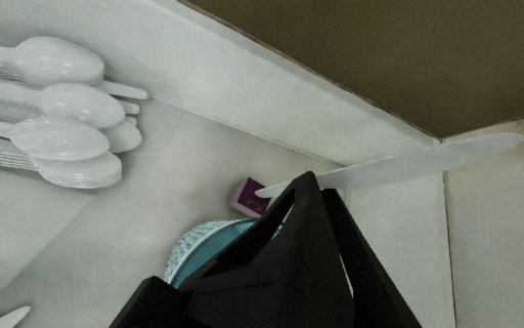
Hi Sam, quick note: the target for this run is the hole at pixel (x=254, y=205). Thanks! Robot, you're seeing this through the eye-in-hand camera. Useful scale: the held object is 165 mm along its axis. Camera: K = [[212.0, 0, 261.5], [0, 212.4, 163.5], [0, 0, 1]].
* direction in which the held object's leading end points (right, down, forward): [-0.40, 0.20, 0.89]
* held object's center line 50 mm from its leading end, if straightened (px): [285, 188]
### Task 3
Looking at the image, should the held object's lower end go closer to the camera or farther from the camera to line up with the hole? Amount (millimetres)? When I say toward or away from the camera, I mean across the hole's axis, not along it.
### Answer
closer, 5.1 mm
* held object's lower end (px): [258, 194]
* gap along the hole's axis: 0.6 mm
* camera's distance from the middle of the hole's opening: 19.8 cm
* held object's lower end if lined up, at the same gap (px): [254, 205]
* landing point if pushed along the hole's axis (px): [257, 194]
